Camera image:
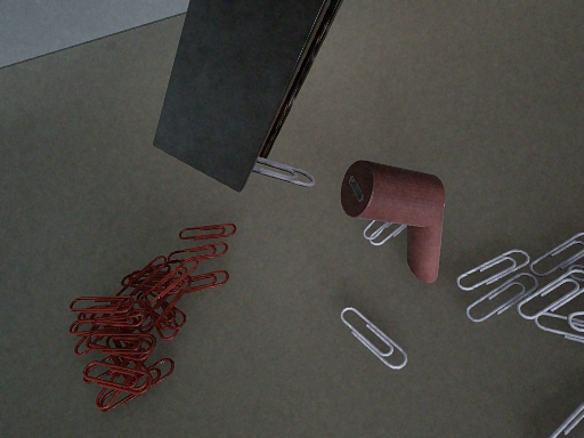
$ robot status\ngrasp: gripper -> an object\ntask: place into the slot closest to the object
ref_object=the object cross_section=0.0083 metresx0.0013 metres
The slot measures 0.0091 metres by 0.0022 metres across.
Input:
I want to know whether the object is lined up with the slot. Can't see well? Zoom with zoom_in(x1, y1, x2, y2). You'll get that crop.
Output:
zoom_in(220, 90, 380, 250)
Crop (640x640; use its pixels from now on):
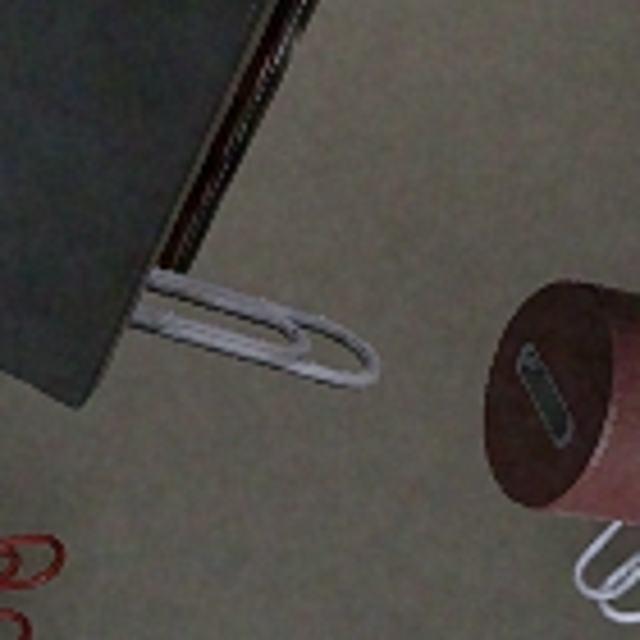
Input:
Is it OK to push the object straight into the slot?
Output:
Not yet. Swing the object's tail end 6 degrees down in the image and 4 degrees toward the camera, pivoting on its leading end. Twist it 3 degrees clockwise, as seen from its tail end. Then push it straight in.
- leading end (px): (380, 367)
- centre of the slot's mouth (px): (544, 394)
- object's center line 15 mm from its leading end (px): (188, 310)
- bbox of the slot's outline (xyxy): [521, 351, 568, 439]
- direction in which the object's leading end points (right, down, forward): [0.90, 0.23, 0.36]
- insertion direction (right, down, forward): [0.90, 0.11, 0.41]
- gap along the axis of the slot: 14 mm
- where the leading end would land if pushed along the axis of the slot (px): (545, 395)
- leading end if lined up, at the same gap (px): (379, 365)
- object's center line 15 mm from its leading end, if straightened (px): (187, 333)
